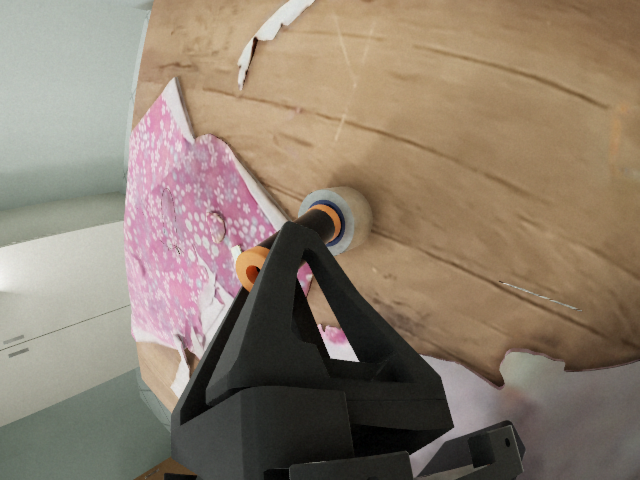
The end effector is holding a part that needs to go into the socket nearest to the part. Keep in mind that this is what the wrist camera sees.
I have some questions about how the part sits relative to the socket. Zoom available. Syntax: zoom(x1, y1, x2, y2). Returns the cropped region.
zoom(180, 150, 380, 350)
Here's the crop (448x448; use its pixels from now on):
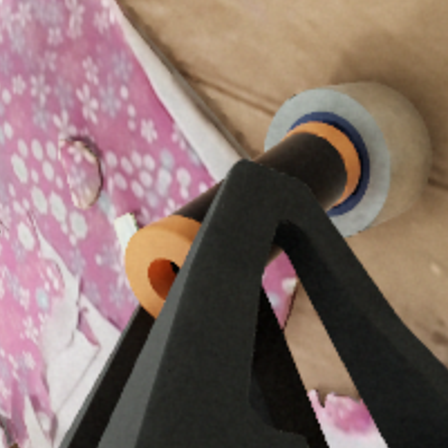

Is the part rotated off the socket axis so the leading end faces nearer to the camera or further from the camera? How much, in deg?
further, 4°

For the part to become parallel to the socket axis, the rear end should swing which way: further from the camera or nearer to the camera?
further

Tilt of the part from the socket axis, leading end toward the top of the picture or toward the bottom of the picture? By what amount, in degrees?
up, 12°

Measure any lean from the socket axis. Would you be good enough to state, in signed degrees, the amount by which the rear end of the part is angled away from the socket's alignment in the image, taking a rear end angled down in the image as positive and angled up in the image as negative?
+12°

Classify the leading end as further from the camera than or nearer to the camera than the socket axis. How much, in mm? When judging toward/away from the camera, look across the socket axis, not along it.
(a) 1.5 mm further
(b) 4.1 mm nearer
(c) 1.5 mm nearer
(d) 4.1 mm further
c

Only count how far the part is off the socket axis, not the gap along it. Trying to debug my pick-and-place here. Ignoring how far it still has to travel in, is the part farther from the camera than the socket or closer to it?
Closer
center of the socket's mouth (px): (323, 164)
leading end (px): (321, 162)
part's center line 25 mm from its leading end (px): (265, 205)
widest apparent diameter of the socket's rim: 91 px
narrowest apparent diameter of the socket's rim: 75 px
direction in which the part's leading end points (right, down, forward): [0.43, -0.37, 0.82]
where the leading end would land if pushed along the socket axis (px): (328, 160)
